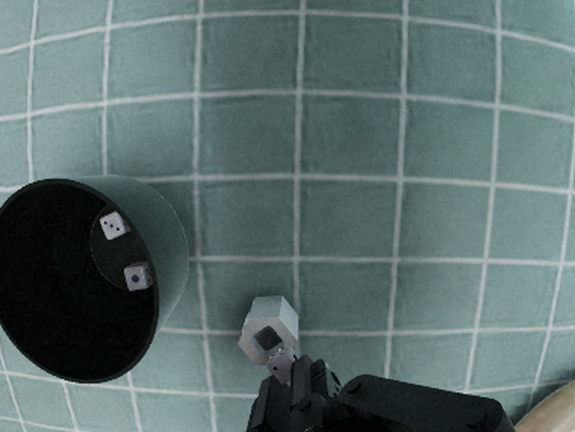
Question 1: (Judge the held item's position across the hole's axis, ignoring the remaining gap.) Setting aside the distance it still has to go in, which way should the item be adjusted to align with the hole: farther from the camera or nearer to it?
Nearer
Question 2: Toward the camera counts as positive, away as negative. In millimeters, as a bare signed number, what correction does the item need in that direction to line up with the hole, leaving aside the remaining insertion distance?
6.2
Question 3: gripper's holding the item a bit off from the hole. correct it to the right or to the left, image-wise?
to the left
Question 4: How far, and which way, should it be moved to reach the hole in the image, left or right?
9.4 mm left
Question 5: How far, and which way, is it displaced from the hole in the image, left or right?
9.4 mm right
